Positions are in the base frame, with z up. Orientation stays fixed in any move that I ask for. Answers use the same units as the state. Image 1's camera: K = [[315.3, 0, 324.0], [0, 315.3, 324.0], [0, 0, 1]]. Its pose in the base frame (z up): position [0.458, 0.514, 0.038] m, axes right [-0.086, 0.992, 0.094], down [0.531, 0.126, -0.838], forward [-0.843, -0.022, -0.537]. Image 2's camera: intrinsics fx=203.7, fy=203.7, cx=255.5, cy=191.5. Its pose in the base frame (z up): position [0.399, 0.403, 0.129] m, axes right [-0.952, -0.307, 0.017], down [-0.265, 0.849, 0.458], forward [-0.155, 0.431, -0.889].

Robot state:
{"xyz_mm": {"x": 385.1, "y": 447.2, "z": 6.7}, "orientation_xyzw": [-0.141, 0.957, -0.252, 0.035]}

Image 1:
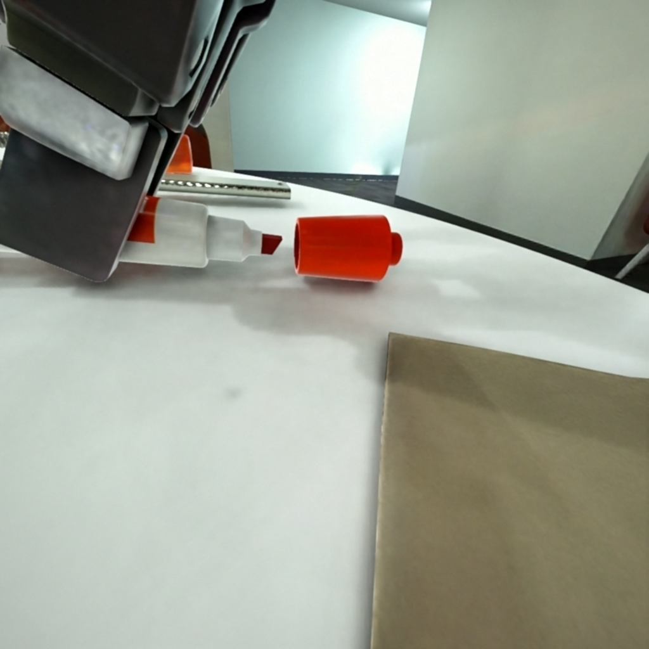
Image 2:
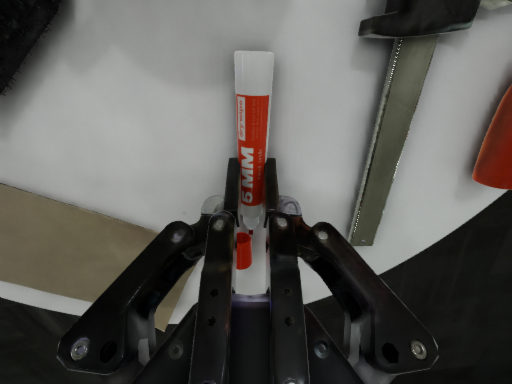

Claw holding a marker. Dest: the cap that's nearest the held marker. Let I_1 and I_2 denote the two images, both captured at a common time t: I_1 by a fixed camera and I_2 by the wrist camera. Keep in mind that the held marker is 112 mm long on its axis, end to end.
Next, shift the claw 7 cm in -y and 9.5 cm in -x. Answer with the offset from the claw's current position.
{"x": -95.0, "y": -70.0, "z": 0.0}
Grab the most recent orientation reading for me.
[-0.141, 0.957, -0.252, 0.035]
